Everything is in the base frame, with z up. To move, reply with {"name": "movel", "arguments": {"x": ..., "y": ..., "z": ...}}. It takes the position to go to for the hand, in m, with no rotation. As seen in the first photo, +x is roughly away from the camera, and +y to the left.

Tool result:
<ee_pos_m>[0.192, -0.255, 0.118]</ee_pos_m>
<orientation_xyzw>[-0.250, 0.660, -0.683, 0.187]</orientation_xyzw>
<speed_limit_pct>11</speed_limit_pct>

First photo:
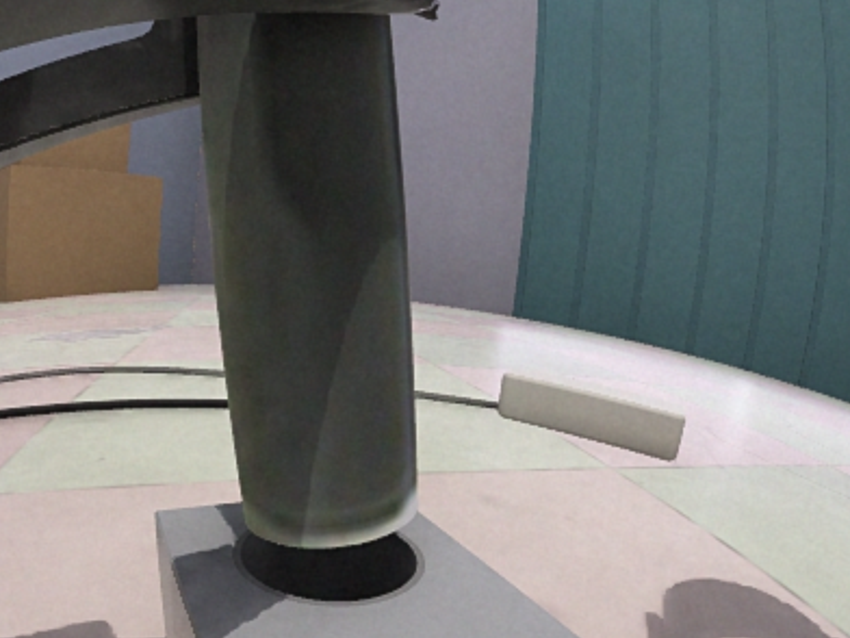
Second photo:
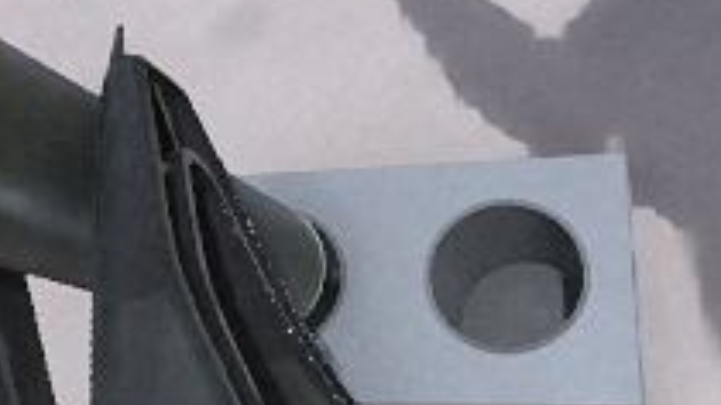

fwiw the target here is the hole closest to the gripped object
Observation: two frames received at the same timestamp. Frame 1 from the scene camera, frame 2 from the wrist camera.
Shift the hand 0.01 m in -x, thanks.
{"name": "movel", "arguments": {"x": 0.182, "y": -0.255, "z": 0.118}}
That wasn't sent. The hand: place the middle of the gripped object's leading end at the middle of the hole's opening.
{"name": "movel", "arguments": {"x": 0.192, "y": -0.255, "z": 0.111}}
